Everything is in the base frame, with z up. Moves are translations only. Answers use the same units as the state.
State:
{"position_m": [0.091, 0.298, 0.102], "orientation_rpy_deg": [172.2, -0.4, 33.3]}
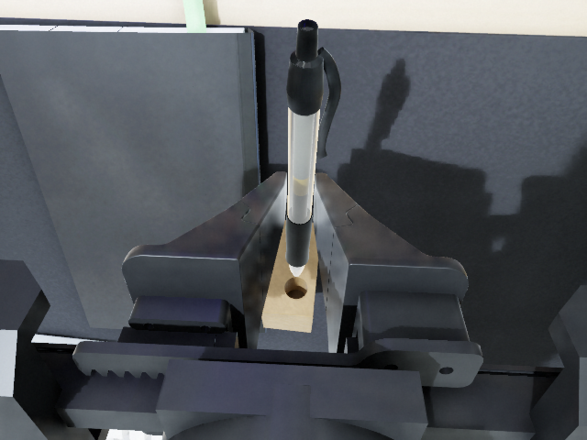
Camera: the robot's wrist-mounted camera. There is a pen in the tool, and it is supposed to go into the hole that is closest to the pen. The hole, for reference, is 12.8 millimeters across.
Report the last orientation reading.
[172.2, -0.4, 33.3]
